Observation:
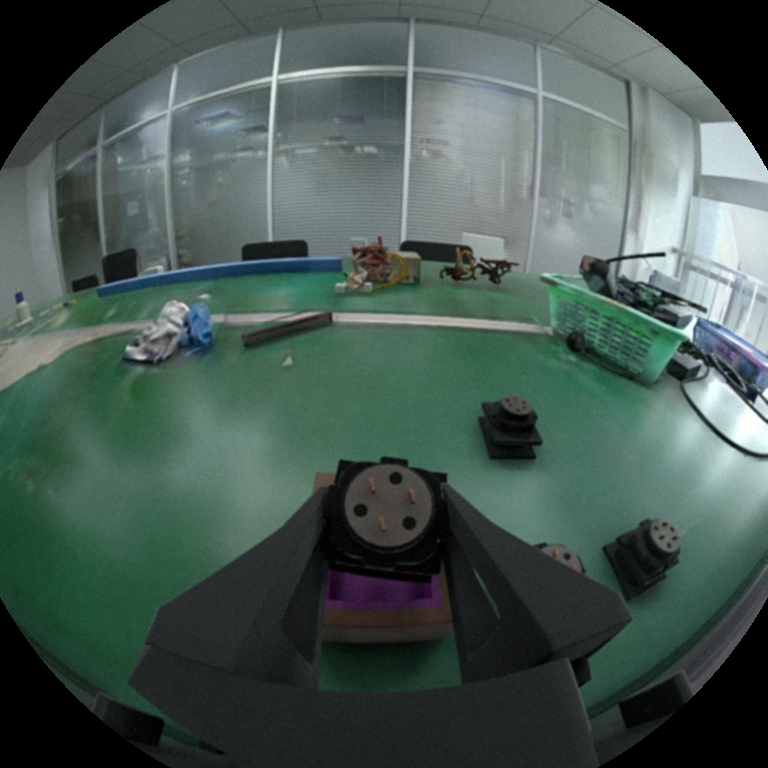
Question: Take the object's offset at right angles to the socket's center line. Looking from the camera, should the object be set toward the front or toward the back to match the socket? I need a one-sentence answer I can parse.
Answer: It should be set toward the front.
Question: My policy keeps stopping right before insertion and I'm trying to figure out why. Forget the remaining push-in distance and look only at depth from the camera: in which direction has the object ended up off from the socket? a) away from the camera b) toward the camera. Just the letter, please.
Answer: a
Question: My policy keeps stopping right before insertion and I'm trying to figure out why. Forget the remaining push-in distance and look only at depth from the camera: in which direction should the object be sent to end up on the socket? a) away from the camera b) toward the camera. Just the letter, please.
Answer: b
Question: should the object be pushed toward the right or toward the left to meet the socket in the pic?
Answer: toward the left
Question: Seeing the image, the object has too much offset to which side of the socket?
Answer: The right
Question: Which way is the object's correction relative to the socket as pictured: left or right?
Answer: Left
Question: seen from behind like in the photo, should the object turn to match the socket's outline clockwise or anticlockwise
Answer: anticlockwise
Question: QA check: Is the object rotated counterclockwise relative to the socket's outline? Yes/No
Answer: No
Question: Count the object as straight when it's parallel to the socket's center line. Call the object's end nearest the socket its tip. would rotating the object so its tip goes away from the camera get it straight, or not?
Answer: no
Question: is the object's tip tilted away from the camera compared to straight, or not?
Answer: yes
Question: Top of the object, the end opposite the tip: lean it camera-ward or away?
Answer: Away
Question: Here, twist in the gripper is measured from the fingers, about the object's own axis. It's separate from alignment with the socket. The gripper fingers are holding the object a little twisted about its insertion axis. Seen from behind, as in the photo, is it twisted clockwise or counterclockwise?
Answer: Clockwise
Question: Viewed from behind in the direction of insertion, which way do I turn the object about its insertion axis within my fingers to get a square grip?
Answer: Anticlockwise
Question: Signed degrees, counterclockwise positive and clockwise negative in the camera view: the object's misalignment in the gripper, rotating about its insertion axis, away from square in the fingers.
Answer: -9°
